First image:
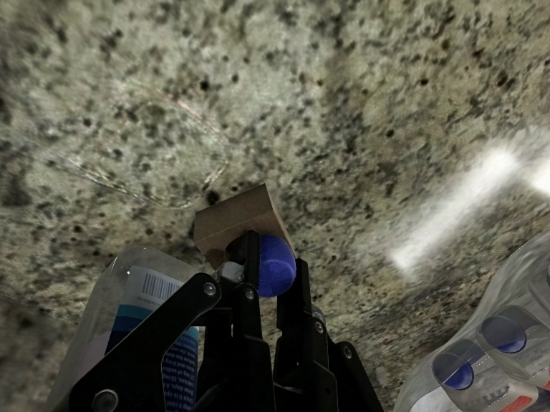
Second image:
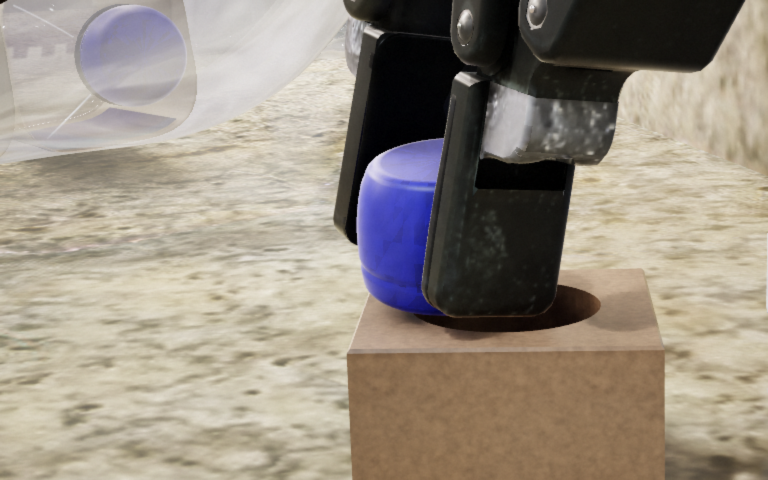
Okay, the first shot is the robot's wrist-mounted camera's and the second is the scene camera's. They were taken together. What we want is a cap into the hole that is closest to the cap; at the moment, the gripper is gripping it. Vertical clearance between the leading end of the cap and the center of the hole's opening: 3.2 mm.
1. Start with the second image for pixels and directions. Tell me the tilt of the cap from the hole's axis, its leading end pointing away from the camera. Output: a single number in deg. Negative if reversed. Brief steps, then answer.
If it were straight, the cap would be seen about 75° from end-on
It's seen about 66° from end-on
Its back end leans 75 - 66 = 9° toward the camera, so its leading end points away from the camera
Answer: 9

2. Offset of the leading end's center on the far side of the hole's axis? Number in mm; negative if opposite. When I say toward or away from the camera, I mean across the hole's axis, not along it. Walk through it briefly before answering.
The second image: leading end at [452, 284], hole at [505, 305]
The first image: leading end at [266, 254], hole at [250, 254]
Let g be the gap along the axis, d the offset away from the second image's camera, and s the offset to the right in the second image
s ≈ -9.0 mm
In the second image it looks 3.7 mm out along the axis: 0.96 g + 0.27 d = 3.7
In the first image it looks 1.8 mm out along the axis: 0.69 g + 0.69 d + 0.23 s = 1.8
Solving: g = 3.2 mm, d = 2.4 mm
Answer: 2.4

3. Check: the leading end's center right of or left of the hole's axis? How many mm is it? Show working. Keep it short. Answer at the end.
Leading end at [452, 284], hole at [505, 305]
Gap along the axis ≈ 3.2 mm
Pushed straight in, it lands at [452, 302]
Its miss has a component of 52.6 px left
Scale that way ≈ 5.84 px/mm
Offset = 52.6 / 5.84 = 9.0 mm
Answer: Left, 9.0 mm

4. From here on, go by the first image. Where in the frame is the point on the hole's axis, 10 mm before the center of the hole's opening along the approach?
[252, 266]

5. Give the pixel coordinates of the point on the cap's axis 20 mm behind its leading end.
[270, 275]

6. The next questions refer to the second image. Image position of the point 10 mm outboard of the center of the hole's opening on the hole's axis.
[504, 248]

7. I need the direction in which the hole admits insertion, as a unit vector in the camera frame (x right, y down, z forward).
[0.04, 0.97, 0.23]

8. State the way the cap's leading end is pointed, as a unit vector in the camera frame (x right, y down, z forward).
[0.07, 0.93, 0.37]

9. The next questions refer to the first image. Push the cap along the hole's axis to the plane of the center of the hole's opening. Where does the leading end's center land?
[265, 251]
